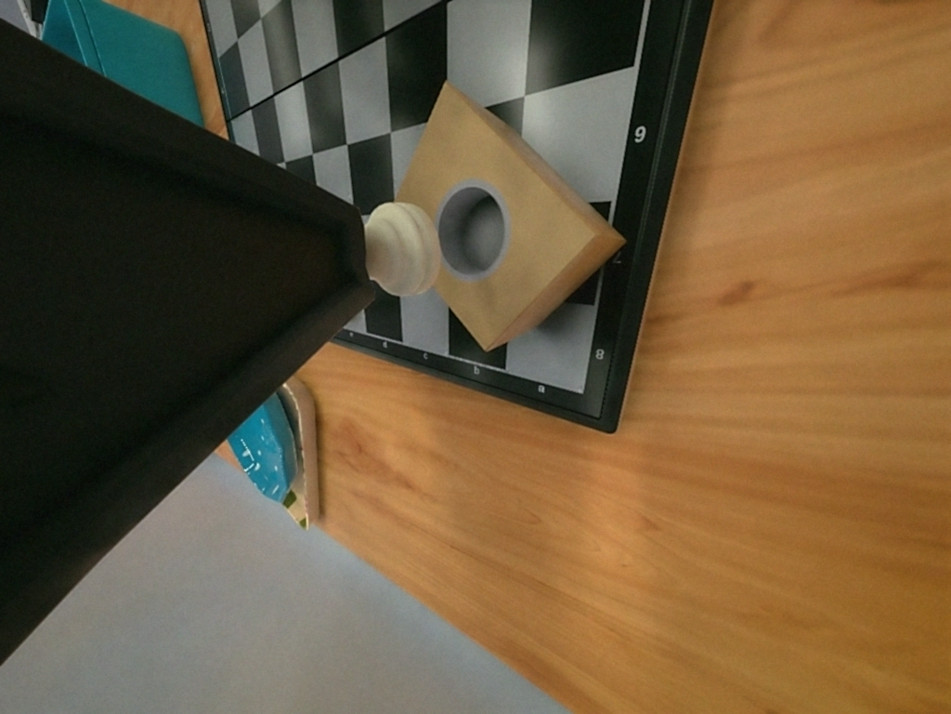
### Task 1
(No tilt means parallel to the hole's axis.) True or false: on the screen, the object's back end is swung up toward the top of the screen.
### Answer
False
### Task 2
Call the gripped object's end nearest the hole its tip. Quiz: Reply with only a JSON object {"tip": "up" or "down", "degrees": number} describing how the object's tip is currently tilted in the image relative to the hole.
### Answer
{"tip": "up", "degrees": 3}
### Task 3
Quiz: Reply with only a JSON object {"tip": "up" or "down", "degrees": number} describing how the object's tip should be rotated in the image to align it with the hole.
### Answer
{"tip": "down", "degrees": 3}
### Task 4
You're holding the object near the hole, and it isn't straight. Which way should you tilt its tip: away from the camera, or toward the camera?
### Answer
away
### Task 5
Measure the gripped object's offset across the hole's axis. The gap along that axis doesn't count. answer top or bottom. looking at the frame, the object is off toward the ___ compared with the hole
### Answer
bottom
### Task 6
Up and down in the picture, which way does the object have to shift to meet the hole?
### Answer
Up
